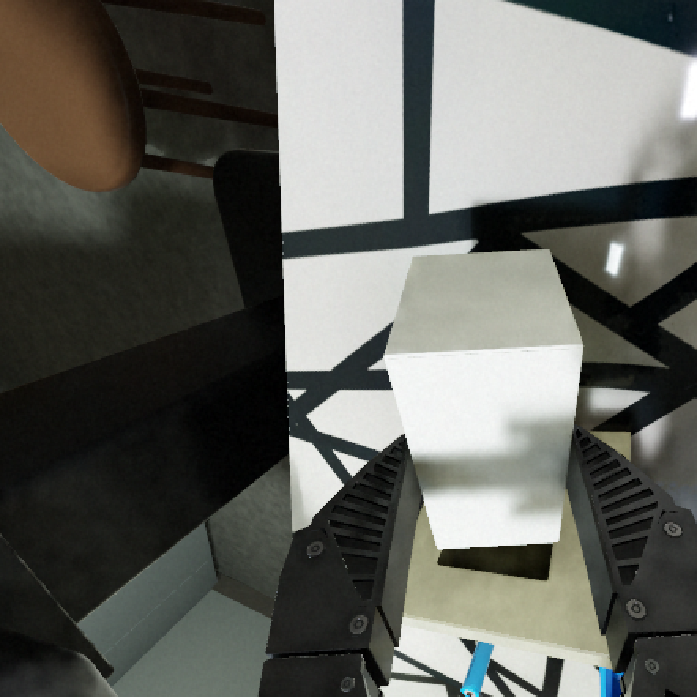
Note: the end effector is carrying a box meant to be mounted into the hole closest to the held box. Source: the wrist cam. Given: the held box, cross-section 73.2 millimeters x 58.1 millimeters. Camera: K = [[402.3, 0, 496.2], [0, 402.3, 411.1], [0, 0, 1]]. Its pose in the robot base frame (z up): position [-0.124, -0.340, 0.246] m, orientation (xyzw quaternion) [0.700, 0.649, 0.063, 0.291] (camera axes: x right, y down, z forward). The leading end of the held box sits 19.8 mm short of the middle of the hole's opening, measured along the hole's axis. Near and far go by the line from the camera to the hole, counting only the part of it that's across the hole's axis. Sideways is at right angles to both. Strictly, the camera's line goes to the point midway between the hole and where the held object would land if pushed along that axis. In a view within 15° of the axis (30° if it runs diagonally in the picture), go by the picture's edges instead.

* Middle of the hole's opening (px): (504, 505)
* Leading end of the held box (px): (495, 484)
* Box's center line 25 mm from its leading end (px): (493, 453)
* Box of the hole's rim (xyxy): [436, 448, 565, 581]
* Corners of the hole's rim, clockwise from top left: (472, 448), (565, 453), (548, 581), (436, 564)
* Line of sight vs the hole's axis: 30.8 degrees
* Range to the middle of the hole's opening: 23.7 cm
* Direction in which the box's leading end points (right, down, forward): [0.04, 0.73, 0.68]
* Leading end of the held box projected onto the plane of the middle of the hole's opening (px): (503, 502)
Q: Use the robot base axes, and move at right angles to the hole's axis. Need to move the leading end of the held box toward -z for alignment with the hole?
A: No
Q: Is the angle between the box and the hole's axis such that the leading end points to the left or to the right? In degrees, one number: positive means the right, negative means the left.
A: -13.1
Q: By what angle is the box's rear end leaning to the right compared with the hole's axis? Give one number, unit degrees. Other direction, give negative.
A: 13.1
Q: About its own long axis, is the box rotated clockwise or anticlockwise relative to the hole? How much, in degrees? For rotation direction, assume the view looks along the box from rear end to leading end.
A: 16.0 degrees anticlockwise
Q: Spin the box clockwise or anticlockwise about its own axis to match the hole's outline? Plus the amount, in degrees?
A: 16.0 degrees clockwise
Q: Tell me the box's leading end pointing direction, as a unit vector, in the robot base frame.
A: [0.96, -0.18, -0.21]
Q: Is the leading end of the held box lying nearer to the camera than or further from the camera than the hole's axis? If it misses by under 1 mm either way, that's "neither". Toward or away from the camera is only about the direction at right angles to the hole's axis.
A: Further
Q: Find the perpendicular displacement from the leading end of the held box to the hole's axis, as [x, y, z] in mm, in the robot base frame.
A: [0.8, 1.1, 2.1]
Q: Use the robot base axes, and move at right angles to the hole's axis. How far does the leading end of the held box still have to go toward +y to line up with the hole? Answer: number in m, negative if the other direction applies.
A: 0.001
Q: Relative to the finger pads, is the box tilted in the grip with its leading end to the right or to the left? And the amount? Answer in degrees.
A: 0.4 degrees right
